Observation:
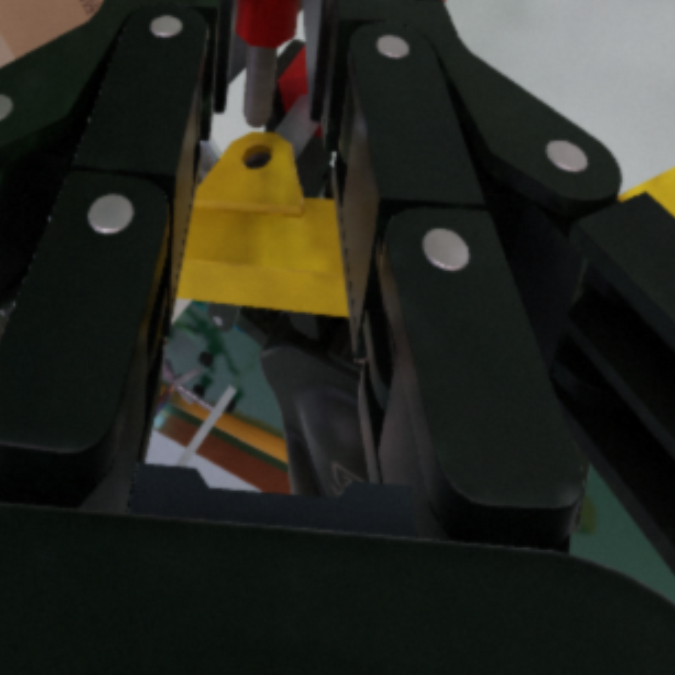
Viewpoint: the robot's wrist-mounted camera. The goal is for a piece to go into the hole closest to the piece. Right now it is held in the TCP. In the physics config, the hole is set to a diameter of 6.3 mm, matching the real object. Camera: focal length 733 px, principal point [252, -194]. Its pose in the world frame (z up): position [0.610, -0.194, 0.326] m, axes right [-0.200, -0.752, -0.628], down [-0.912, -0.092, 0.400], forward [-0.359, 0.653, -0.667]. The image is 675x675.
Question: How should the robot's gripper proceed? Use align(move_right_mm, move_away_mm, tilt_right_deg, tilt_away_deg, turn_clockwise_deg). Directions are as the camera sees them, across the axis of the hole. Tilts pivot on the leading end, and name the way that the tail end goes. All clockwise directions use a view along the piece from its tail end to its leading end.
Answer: align(-1.7, 2.4, -13, 9, 0)

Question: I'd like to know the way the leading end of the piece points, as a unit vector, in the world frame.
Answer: [-0.96, 0.25, 0.10]

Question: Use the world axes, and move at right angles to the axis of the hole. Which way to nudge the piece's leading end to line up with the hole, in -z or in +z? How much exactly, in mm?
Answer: -z, 0.2 mm

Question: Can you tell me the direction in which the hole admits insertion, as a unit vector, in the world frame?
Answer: [-1.00, 0.00, 0.02]

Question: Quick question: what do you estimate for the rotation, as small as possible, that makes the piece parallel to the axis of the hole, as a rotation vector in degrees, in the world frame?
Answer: [0, -5, 15]
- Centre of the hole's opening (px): [256, 154]
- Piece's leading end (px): [256, 119]
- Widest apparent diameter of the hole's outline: 30 px
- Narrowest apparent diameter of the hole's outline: 23 px
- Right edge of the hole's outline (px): [270, 150]
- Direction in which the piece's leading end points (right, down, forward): [-0.06, 0.89, 0.44]
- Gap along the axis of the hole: 11.5 mm
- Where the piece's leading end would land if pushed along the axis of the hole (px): [266, 161]
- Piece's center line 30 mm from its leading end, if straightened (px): [228, 1]
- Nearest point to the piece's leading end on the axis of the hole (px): [246, 113]
